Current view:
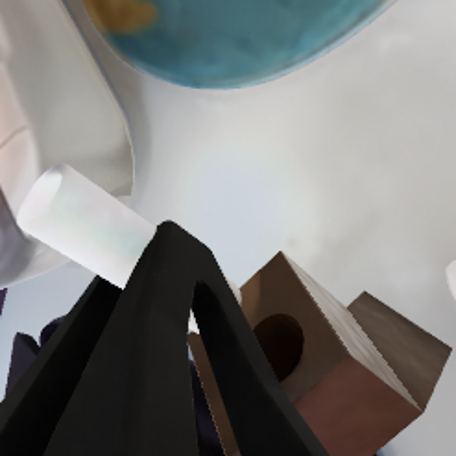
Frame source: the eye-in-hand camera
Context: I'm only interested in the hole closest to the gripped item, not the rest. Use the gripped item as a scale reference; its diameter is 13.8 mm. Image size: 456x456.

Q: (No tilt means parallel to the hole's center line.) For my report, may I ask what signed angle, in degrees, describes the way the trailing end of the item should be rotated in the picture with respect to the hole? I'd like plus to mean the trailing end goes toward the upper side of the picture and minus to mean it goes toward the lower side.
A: +2°
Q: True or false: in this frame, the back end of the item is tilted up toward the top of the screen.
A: False
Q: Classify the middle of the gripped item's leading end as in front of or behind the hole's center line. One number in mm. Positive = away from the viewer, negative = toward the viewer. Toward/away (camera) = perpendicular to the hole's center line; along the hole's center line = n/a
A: -3.4
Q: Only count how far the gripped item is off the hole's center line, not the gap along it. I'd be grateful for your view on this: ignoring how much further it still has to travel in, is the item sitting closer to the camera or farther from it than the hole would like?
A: closer
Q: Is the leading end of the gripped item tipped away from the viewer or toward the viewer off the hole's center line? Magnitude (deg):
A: 1° away
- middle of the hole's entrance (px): (272, 348)
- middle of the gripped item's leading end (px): (218, 308)
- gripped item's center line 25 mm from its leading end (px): (140, 258)
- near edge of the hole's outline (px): (296, 366)
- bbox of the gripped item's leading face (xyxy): [195, 280, 241, 338]
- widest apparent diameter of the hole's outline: 76 px
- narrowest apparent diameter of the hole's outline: 56 px
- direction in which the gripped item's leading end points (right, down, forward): [0.64, 0.56, 0.53]
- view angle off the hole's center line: 43°
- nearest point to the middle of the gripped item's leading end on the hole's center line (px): (209, 304)
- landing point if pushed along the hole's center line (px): (281, 353)
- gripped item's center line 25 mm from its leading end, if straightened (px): (141, 254)
